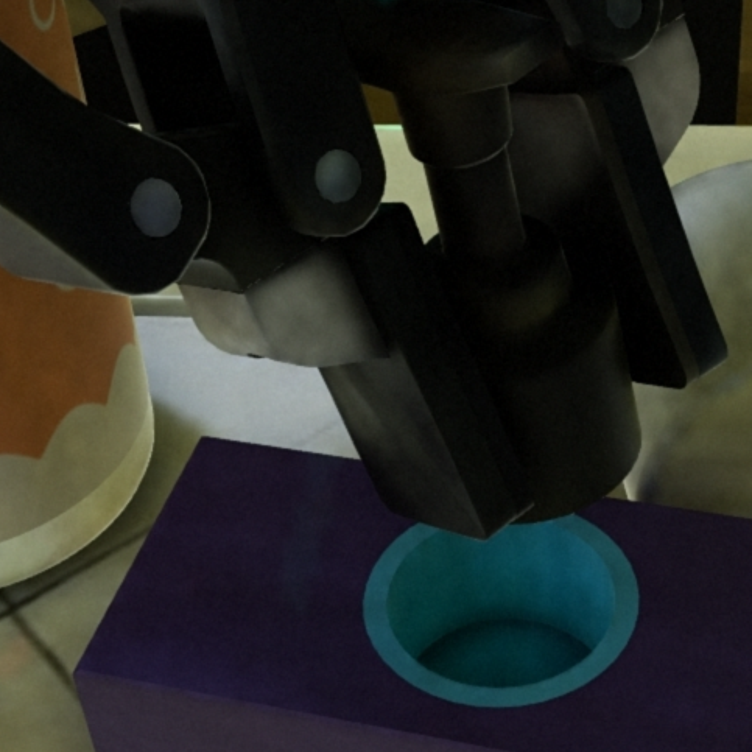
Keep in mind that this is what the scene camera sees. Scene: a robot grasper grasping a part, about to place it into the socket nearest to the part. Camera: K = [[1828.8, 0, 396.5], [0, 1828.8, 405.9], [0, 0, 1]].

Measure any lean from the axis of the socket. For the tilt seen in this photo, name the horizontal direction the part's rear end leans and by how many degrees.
Left, 6°

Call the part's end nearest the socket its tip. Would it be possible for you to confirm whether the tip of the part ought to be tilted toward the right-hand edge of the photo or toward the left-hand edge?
It ought to be tilted toward the left-hand edge.

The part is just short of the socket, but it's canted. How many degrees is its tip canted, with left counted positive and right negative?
-6°

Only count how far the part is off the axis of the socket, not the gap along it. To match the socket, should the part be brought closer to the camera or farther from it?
Farther

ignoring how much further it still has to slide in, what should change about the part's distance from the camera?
make it farther

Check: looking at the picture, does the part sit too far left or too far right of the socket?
Too far right

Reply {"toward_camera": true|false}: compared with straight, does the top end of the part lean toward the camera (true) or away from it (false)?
{"toward_camera": false}

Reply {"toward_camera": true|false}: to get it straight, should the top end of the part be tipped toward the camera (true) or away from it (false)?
{"toward_camera": true}
